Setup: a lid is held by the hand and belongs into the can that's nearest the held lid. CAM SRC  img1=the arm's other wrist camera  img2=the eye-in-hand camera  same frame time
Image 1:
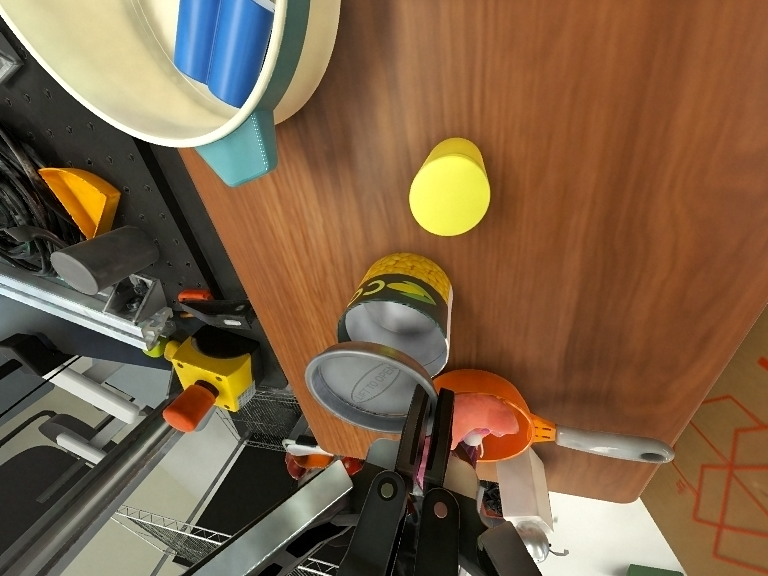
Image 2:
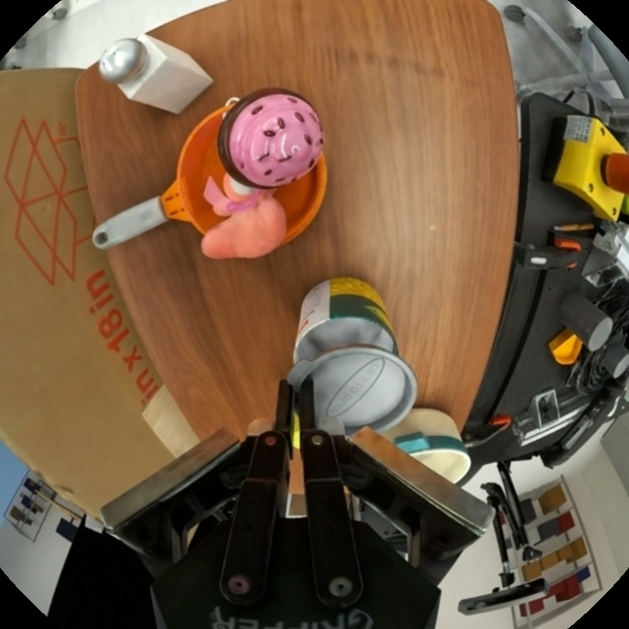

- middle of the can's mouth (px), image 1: (390, 346)
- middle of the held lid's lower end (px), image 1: (374, 380)
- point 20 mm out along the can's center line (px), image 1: (381, 373)
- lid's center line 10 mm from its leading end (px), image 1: (369, 399)
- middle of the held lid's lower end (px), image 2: (353, 389)
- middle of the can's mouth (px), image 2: (346, 360)
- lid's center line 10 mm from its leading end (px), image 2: (355, 401)
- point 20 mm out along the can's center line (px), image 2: (348, 383)
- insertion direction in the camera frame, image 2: [0.05, -0.51, 0.86]
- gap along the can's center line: 24.8 mm
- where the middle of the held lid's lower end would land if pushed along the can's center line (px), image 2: (351, 360)
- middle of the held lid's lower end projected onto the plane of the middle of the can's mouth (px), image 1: (385, 346)

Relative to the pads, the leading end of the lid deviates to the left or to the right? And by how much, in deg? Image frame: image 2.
4 degrees right

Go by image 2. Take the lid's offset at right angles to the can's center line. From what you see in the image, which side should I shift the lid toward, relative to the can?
The left

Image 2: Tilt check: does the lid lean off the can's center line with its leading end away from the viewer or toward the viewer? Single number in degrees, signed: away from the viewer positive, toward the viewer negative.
6
